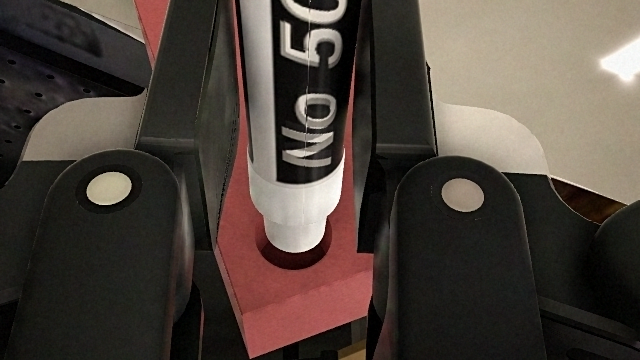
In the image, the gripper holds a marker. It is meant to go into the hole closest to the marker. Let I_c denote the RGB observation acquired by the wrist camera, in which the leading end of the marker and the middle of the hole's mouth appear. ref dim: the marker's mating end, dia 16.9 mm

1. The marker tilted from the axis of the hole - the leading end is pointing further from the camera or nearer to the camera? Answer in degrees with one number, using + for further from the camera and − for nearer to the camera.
-9
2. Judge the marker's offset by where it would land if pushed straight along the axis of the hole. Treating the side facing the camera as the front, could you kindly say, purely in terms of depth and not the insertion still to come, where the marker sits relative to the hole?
In front of it
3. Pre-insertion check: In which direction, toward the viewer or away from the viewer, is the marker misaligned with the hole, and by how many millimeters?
Toward the viewer, 7.5 mm
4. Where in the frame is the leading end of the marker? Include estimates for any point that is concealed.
(294, 227)
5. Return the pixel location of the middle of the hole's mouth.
(293, 233)
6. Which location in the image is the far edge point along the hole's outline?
(294, 199)
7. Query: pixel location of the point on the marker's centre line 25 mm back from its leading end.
(296, 144)
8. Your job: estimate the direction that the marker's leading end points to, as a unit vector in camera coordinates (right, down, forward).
[-0.04, 0.63, 0.78]
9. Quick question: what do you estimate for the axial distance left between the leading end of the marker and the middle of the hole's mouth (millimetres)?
19.0
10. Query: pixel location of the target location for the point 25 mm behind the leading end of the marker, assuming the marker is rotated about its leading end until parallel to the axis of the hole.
(296, 162)
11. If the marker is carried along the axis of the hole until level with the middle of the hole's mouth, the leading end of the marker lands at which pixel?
(293, 263)
